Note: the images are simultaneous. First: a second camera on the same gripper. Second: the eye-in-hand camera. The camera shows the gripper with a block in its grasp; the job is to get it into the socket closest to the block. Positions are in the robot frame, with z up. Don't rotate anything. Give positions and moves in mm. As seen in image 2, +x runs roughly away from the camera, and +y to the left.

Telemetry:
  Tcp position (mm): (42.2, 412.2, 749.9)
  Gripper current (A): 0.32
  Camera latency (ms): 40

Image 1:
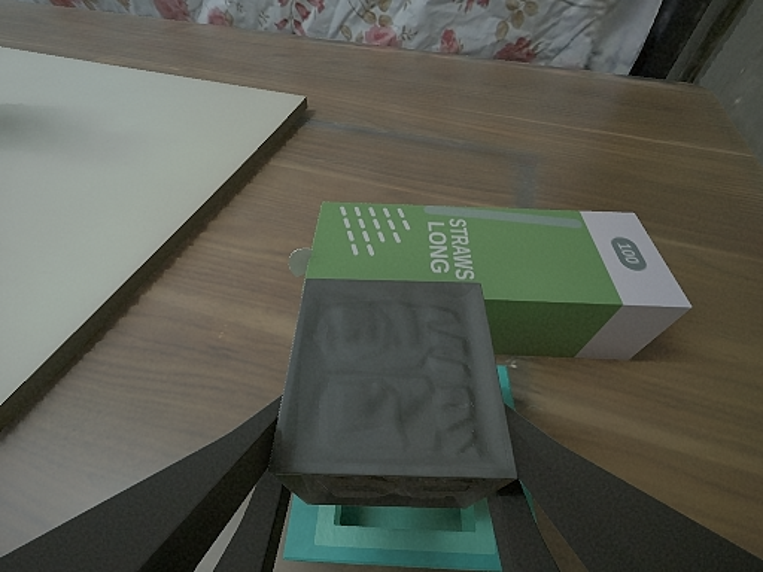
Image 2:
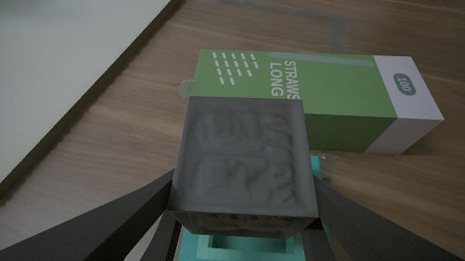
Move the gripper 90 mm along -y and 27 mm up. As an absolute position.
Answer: (42.2, 322.2, 776.9)
